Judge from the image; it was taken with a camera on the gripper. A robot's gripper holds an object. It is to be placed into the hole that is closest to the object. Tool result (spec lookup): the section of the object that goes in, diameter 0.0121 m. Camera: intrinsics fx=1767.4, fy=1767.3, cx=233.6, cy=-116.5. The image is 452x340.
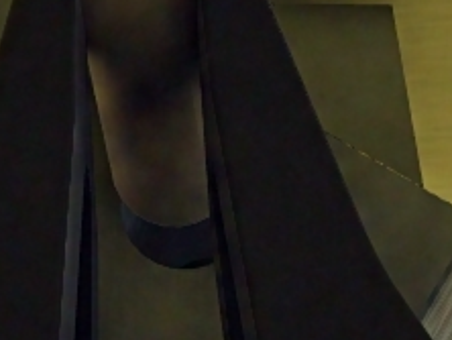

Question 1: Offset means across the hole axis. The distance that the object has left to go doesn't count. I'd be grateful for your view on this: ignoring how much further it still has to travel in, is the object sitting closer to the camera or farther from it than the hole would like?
farther
